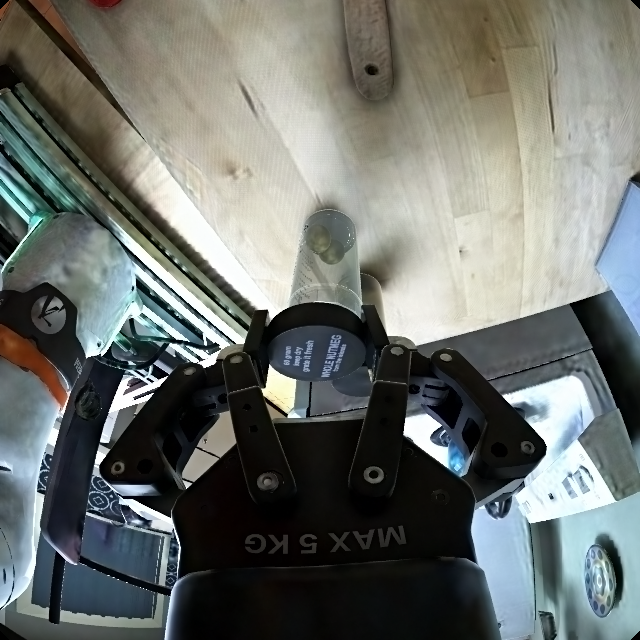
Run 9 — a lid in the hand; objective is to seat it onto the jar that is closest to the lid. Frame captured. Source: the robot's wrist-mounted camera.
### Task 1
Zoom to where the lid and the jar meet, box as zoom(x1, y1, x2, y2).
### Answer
zoom(190, 210, 370, 390)
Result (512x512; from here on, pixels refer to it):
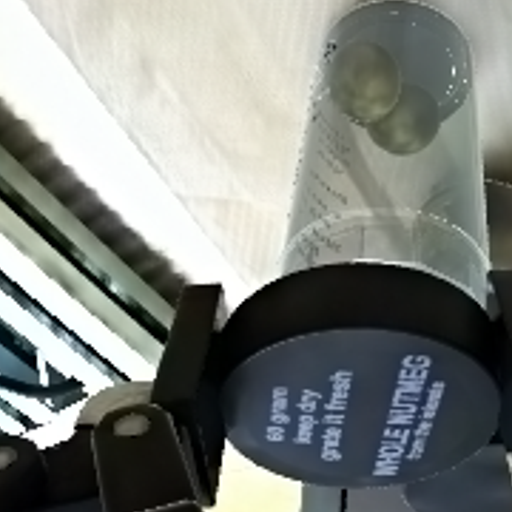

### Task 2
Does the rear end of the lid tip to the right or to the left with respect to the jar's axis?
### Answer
Right

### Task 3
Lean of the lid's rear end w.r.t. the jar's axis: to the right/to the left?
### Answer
Right

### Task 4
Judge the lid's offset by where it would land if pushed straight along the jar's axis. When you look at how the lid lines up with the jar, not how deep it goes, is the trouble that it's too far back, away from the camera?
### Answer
No

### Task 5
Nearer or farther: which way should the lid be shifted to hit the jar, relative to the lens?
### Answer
Farther
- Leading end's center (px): x=358, y=357
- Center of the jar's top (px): x=383, y=335
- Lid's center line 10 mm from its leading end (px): x=360, y=403
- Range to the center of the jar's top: 17.8 cm
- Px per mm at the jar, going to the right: 4.9
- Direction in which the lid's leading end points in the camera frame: [-0.03, -0.76, 0.65]

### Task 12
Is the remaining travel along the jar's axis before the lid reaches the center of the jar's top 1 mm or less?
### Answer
No
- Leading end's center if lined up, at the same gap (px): x=380, y=401
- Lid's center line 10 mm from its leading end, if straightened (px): x=356, y=402
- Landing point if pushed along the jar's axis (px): x=362, y=290
